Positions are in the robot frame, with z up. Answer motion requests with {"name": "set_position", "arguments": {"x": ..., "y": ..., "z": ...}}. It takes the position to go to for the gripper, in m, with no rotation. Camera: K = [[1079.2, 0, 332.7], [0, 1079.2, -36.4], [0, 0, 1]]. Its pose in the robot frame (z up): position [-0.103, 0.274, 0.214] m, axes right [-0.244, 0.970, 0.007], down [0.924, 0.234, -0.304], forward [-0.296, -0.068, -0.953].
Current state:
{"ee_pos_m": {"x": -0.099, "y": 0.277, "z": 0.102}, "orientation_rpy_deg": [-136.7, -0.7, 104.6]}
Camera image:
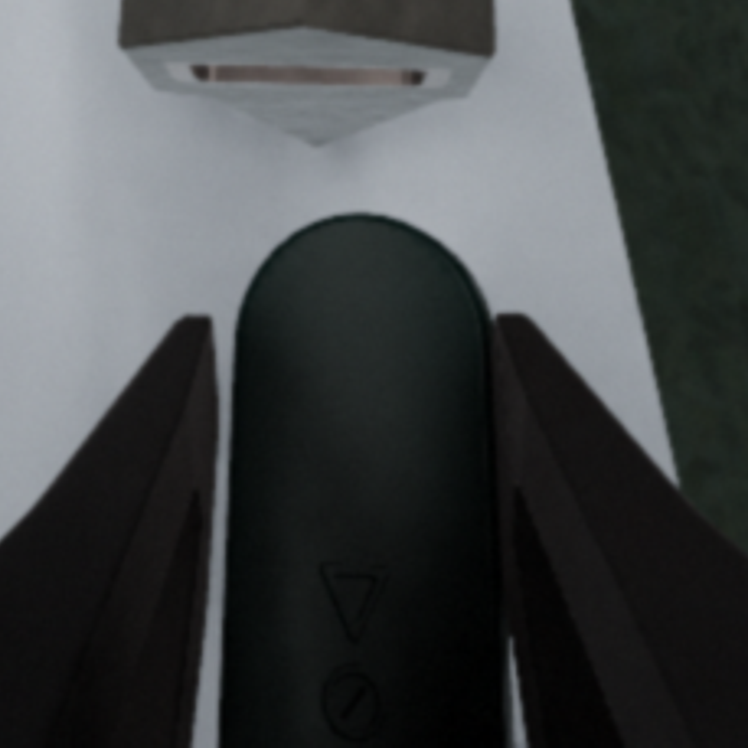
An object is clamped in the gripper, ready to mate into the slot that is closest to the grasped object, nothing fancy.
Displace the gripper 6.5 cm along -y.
{"name": "set_position", "arguments": {"x": -0.099, "y": 0.212, "z": 0.102}}
